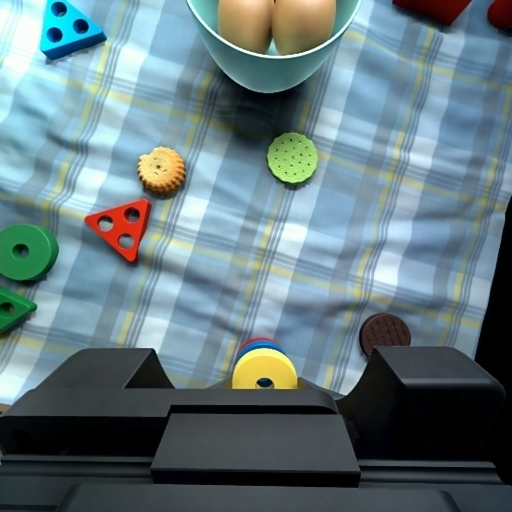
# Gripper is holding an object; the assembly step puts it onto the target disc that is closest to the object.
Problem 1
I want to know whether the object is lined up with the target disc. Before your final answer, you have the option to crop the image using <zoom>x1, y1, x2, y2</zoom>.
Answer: <zoom>210, 300, 350, 440</zoom>
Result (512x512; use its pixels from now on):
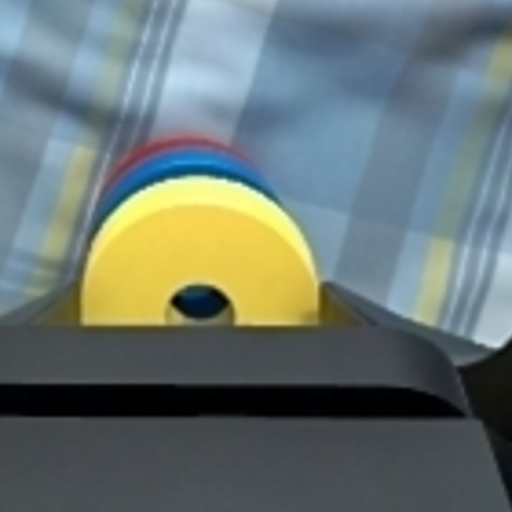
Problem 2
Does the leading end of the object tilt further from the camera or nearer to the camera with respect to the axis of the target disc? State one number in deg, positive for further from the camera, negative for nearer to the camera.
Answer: -5
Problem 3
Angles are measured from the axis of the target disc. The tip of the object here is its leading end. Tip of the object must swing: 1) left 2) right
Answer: 1
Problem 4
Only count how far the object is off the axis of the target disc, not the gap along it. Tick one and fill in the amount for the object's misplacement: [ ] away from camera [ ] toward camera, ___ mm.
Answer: Toward camera, 4.4 mm
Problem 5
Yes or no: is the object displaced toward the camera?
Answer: Yes
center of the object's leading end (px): (199, 288)
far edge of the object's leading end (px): (217, 396)
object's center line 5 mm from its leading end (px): (200, 305)
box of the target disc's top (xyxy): [87, 160, 297, 374]
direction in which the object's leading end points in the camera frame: [0.03, -0.08, 1.00]
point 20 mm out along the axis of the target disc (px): (201, 322)
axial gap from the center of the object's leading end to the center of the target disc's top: 16.2 mm
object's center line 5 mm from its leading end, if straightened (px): (202, 302)
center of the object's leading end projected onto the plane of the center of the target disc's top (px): (193, 246)
